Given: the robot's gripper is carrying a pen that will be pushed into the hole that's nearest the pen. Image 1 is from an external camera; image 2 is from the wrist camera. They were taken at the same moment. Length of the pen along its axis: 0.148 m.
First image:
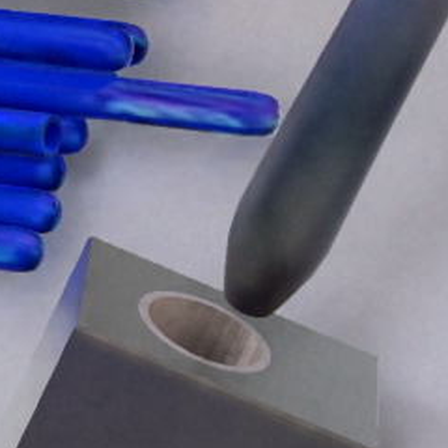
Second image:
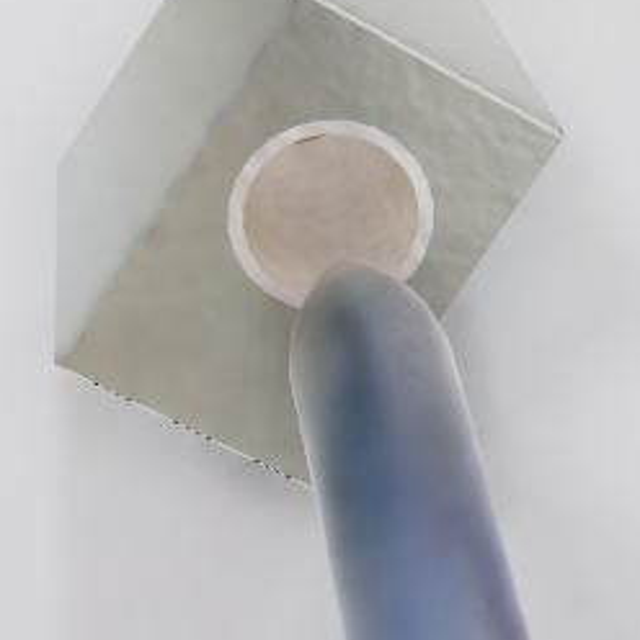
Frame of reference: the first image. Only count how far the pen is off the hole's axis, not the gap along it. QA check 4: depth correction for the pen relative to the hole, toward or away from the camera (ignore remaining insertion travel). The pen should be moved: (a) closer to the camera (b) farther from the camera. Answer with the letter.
a
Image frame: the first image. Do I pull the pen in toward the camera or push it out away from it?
Pull it in toward the camera, 4.3 mm.
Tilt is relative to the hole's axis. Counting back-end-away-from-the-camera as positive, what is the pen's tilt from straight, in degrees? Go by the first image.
-1.6 degrees
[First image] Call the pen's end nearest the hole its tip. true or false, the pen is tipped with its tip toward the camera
false
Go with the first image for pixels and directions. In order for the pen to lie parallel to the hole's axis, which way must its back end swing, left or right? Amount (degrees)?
left, 0.4°
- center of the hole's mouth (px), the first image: [205, 331]
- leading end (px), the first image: [245, 307]
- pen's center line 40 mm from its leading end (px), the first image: [380, 40]
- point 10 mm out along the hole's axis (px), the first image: [238, 265]
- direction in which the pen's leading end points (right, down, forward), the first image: [-0.38, 0.81, 0.45]
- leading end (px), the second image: [350, 290]
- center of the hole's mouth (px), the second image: [331, 217]
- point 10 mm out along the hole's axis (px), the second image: [349, 276]
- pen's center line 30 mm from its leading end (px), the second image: [406, 509]
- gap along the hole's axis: 3.5 mm
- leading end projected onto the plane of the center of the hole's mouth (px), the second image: [344, 270]
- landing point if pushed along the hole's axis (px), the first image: [233, 330]
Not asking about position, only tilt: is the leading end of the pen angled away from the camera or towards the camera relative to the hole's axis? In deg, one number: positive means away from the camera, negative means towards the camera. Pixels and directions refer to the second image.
1.1
